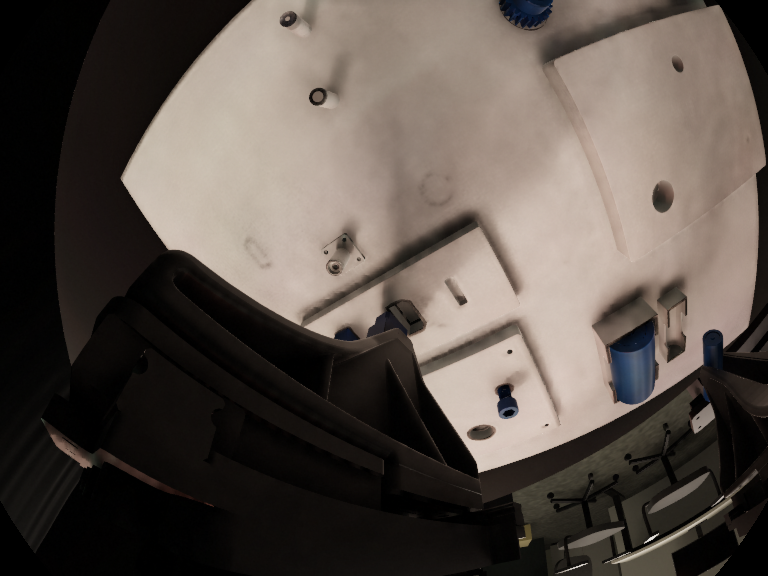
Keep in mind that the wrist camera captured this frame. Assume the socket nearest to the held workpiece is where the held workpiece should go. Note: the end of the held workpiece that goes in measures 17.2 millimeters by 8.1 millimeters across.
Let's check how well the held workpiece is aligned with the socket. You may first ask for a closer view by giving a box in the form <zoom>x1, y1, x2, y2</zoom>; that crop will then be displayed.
<zoom>320, 240, 440, 360</zoom>
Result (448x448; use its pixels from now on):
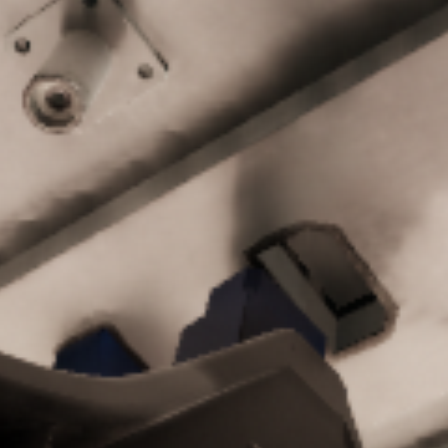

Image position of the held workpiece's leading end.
x=272, y=317

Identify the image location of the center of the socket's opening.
x=328, y=290

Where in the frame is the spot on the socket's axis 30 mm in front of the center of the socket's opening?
x=314, y=432

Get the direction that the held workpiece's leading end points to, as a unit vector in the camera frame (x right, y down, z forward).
[0.11, -0.48, 0.87]

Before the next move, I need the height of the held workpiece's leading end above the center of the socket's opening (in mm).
4.0 mm

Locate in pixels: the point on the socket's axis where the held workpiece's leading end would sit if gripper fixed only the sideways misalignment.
x=326, y=306

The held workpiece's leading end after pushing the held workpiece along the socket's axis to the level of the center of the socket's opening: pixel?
x=274, y=301

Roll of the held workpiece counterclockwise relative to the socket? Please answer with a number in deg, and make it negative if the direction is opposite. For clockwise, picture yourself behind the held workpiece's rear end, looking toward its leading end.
5

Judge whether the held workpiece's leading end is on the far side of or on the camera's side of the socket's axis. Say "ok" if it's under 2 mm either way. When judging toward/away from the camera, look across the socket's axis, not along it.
Far side

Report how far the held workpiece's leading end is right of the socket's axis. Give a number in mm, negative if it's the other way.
-7.2

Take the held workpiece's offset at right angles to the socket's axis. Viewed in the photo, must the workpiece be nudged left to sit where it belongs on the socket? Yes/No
No
